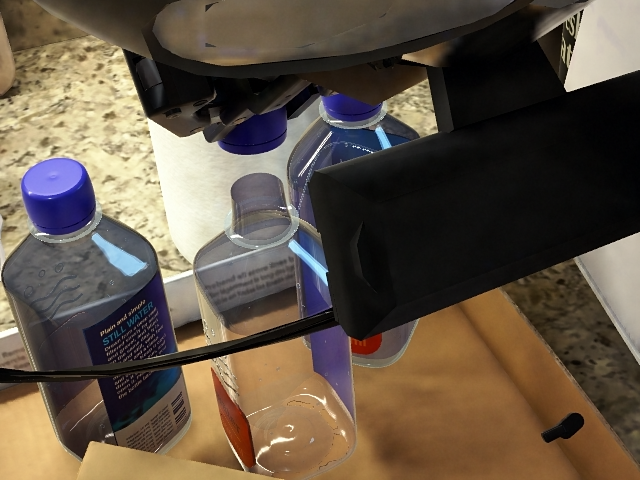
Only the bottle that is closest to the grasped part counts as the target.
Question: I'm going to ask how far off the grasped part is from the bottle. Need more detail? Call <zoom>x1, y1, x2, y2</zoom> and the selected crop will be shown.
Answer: <zoom>160, 70, 330, 240</zoom>
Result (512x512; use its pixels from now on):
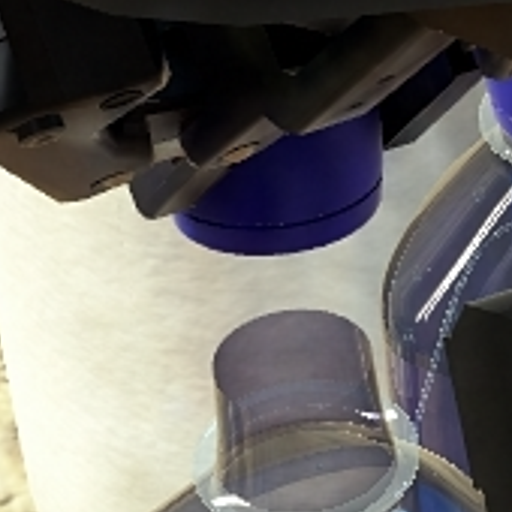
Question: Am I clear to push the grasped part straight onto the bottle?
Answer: No. Tilt the grasped part's top 11 degrees toward the viewer, pivoting on its leading end. Shift the grasped part 3 mm toward the viewer. Then guide it straight on.
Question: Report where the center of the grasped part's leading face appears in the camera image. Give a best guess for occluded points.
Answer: (277, 208)
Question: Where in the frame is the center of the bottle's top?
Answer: (292, 360)
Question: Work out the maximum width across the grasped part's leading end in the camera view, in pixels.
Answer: 211
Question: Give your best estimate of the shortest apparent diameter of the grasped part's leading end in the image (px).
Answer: 96
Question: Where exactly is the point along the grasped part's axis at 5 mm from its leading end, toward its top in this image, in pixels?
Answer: (273, 176)
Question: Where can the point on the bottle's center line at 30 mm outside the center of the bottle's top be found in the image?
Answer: (270, 192)
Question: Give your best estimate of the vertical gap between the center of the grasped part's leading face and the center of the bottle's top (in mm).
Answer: 25
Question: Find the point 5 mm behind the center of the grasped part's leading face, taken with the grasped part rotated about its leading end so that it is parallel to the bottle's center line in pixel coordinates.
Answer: (273, 179)
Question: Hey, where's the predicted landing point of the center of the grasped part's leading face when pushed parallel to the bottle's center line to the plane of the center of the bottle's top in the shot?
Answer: (295, 345)
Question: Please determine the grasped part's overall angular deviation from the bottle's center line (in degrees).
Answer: 11
